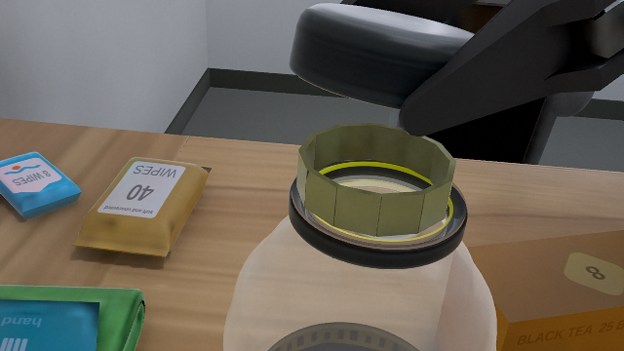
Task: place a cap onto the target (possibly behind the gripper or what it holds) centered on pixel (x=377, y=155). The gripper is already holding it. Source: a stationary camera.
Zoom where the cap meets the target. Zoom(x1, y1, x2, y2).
zoom(200, 0, 550, 350)
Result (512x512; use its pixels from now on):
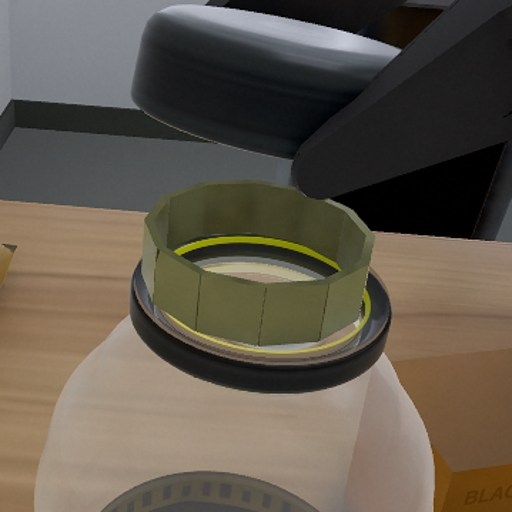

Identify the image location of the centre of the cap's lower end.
(269, 122)

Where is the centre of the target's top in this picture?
(259, 227)

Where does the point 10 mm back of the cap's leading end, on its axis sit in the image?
(286, 53)

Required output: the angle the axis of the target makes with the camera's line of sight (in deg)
62.8°

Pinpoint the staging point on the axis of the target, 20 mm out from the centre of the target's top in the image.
(275, 102)

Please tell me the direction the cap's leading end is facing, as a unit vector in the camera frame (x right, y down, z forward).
[-0.18, 0.91, 0.36]

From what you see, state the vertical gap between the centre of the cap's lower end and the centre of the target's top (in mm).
17 mm

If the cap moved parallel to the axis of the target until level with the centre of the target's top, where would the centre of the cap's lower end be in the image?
(256, 227)

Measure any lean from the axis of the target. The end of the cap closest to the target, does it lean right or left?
It leans left.

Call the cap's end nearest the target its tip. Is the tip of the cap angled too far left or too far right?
Too far left

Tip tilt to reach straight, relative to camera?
9.0° away from the camera.

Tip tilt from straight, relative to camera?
9.0° toward the camera.

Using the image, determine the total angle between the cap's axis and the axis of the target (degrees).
10.8°
